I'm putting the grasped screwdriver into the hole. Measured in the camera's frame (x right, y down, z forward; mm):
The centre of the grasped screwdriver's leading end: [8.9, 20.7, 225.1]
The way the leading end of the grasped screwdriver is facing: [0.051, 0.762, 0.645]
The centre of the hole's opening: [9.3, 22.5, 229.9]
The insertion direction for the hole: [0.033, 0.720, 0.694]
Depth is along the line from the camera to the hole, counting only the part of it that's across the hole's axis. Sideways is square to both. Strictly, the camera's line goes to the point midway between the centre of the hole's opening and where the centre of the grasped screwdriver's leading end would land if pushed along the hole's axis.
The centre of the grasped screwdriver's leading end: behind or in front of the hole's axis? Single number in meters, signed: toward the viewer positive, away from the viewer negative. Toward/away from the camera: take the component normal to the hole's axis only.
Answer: 0.0022
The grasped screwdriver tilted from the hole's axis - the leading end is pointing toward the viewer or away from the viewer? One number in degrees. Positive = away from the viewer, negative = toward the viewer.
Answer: -4
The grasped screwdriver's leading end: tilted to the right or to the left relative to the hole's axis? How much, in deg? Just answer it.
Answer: Right, 1°
